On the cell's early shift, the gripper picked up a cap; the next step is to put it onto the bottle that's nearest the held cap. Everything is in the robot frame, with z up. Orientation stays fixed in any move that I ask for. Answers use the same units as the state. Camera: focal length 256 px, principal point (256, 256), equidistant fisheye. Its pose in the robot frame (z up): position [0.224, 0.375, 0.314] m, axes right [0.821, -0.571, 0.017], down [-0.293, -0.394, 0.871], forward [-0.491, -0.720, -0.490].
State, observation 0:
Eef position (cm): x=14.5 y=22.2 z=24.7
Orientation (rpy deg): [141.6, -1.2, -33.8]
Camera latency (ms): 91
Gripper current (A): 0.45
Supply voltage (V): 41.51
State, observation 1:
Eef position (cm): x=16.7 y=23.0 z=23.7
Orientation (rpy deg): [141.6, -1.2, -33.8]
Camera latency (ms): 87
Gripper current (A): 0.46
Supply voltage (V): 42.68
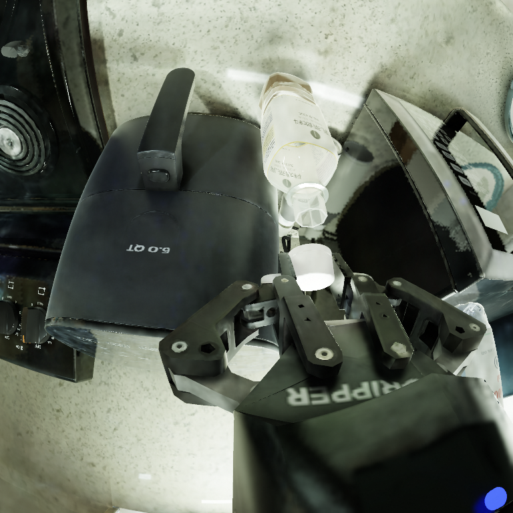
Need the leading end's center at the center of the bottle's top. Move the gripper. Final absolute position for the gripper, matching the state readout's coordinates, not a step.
x=17.1 y=22.7 z=20.6

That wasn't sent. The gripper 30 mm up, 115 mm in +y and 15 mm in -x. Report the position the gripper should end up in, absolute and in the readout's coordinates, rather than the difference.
x=15.2 y=34.5 z=26.7

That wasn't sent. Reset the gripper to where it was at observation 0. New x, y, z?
x=14.5 y=22.2 z=24.7
